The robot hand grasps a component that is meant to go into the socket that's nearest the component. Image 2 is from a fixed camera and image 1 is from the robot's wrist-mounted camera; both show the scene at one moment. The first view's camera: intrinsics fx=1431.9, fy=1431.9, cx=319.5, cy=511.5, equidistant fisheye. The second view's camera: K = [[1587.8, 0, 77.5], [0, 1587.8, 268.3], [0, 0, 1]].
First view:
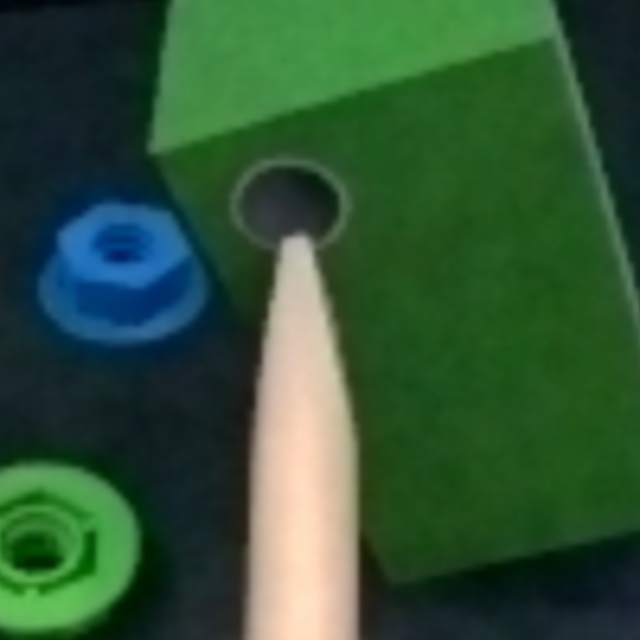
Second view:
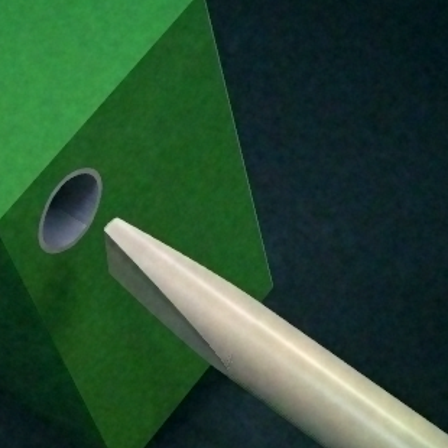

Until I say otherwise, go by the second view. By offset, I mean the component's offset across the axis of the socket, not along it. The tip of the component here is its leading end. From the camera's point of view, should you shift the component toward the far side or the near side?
The near side
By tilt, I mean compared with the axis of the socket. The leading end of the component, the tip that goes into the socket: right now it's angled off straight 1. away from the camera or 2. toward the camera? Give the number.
2
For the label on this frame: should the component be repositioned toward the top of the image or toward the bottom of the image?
Top
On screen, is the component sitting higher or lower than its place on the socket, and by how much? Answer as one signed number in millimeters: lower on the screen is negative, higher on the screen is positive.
-1.2 mm
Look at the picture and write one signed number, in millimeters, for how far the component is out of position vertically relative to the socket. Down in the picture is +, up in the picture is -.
+1.2 mm
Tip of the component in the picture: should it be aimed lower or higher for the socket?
lower
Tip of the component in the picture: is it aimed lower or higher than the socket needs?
higher
